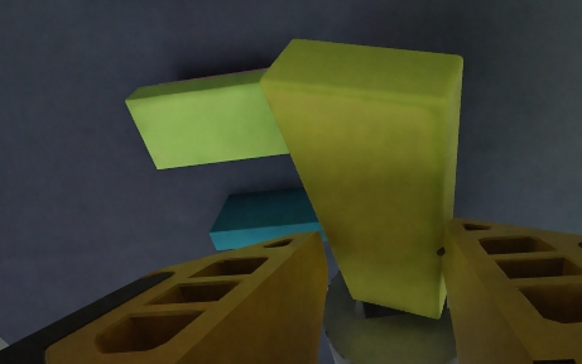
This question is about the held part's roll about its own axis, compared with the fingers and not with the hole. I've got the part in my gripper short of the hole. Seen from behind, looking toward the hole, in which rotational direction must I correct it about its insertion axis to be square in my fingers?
Counter-clockwise
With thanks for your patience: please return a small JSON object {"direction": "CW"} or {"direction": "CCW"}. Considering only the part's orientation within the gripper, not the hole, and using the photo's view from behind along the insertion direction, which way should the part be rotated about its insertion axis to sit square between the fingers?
{"direction": "CCW"}
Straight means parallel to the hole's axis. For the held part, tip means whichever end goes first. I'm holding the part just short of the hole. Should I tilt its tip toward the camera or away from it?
Toward the camera.
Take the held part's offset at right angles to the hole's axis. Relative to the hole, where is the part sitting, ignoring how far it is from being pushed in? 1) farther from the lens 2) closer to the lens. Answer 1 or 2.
2
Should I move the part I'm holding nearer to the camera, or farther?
I should move it farther.
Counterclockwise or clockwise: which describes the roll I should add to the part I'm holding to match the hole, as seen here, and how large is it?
Counterclockwise, 20°.
